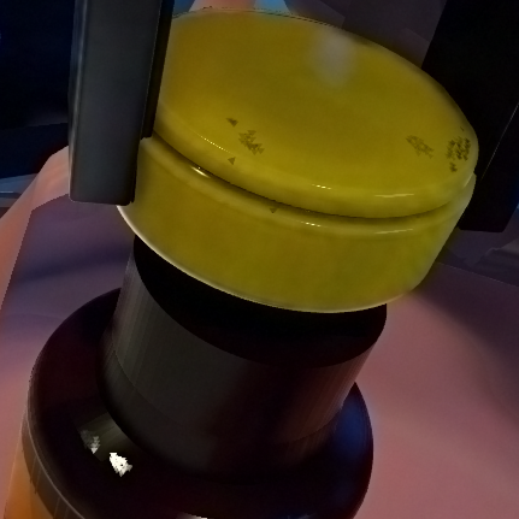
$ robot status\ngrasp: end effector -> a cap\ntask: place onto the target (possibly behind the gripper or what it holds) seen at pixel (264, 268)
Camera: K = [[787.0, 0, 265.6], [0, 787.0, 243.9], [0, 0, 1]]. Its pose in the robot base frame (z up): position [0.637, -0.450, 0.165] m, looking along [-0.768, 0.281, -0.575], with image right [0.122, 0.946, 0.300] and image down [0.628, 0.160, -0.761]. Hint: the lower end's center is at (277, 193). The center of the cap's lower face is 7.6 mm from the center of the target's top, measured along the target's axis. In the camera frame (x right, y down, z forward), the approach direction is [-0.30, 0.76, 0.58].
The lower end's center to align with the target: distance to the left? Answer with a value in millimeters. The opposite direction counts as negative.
-1.9
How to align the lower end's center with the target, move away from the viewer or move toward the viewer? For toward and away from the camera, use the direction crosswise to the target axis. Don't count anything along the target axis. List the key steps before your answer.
Lower end at (277, 193), target at (264, 268)
Gap along the axis ≈ 7.6 mm
Pushed straight on, it lands at (258, 241)
Its miss has a component of 22.9 px away from the viewer
Scale that way ≈ 4.78 px/mm
Offset = 22.9 / 4.78 = 4.8 mm
Final answer: toward
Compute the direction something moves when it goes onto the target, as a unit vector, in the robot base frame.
[0.00, 0.00, -1.00]
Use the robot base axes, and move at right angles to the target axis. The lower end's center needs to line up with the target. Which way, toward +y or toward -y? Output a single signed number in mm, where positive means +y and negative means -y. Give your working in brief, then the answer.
Move to the right ≈ 1.9 mm, along [0.34, 0.94, 0.00]
Move away from the viewer ≈ -4.8 mm, along [-0.94, 0.34, 0.00]
y: 1.9 × 0.94 + -4.8 × 0.34 = 0.2 mm
Final answer: 0.2
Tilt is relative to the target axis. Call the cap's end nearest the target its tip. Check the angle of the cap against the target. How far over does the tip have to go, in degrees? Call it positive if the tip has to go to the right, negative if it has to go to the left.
-3°
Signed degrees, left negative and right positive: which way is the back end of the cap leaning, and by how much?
-3°
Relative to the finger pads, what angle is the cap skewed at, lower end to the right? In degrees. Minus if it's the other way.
-1
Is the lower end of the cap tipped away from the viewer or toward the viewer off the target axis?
away
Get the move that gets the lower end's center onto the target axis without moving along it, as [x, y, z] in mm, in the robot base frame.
[5.1, 0.1, 0.0]
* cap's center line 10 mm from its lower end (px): (300, 122)
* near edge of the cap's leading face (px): (235, 296)
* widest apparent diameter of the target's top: 268 px
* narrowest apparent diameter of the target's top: 160 px
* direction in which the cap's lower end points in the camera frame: [-0.25, 0.76, 0.60]
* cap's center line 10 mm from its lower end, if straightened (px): (304, 122)
